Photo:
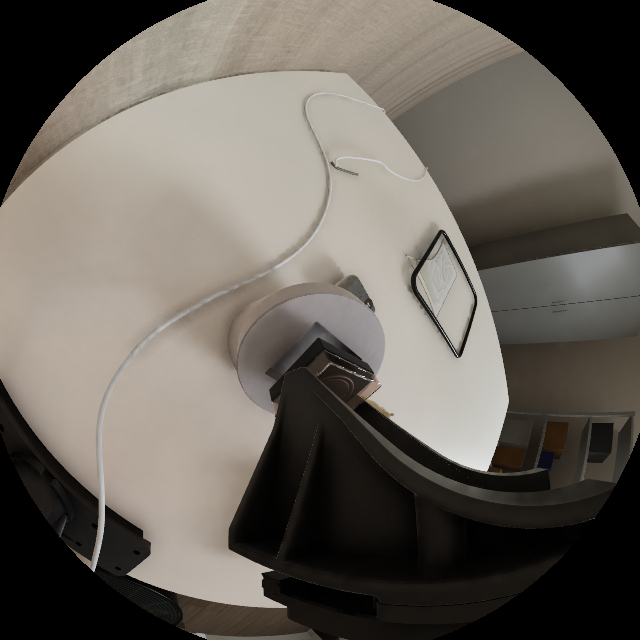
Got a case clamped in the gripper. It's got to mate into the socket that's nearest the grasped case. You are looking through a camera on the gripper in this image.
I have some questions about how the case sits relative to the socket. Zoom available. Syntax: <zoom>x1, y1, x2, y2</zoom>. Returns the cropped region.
<zoom>200, 260, 400, 460</zoom>
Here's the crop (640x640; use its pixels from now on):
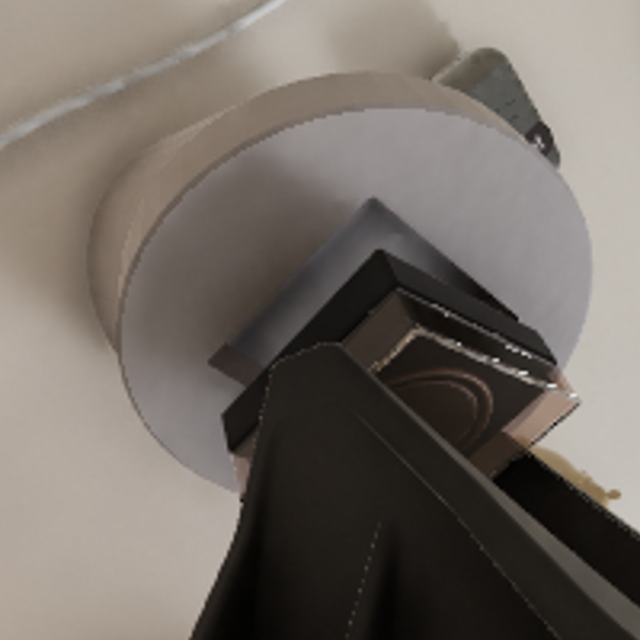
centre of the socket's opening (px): (371, 342)
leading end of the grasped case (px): (385, 373)
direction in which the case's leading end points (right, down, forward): [-0.30, -0.55, 0.78]
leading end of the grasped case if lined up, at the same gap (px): (386, 380)
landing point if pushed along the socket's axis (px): (369, 335)

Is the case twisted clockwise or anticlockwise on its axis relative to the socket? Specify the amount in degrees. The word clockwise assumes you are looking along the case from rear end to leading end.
anticlockwise, 6 deg

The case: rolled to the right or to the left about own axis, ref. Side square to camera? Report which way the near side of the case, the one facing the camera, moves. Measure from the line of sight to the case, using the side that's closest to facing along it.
left

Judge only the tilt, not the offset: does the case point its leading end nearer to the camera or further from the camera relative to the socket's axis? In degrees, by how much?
nearer, 9 deg

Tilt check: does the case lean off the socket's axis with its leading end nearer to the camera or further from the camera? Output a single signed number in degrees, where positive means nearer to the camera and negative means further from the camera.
+9

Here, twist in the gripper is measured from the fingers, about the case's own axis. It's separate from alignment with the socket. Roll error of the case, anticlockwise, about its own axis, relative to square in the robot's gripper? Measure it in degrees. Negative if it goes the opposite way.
+6
